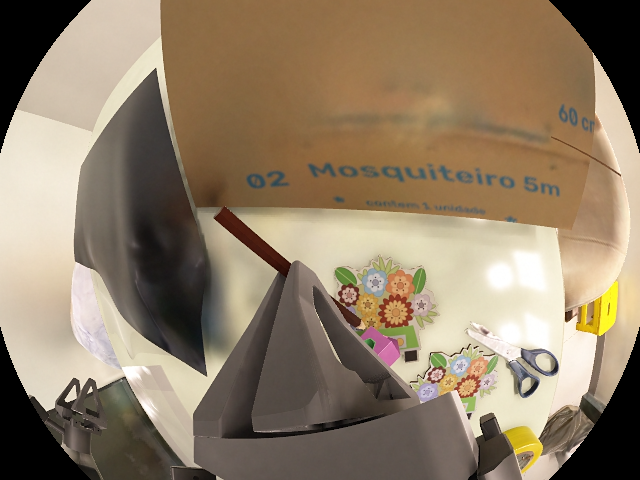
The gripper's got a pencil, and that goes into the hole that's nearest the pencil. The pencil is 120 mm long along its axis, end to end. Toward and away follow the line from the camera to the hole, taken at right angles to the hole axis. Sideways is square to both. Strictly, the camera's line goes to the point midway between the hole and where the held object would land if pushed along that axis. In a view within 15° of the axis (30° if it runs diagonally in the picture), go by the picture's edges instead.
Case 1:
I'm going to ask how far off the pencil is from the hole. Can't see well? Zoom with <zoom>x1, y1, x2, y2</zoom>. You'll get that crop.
<zoom>320, 280, 420, 380</zoom>
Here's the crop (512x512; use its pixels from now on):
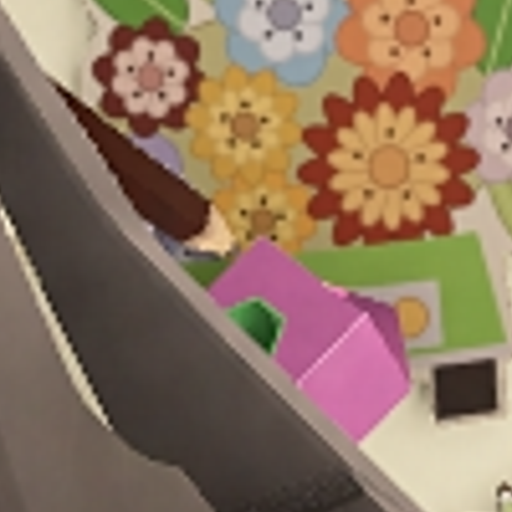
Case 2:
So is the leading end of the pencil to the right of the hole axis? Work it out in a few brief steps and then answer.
Leading end at (240, 254), hole at (244, 335)
Gap along the axis ≈ 22.0 mm
Pushed straight in, it lands at (290, 323)
Its miss has a component of 43.9 px right
Scale that way ≈ 6.77 px/mm
Offset = 43.9 / 6.77 = 6.5 mm
Final answer: Yes
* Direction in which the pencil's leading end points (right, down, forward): [0.60, 0.61, 0.52]
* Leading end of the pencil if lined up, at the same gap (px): (190, 268)
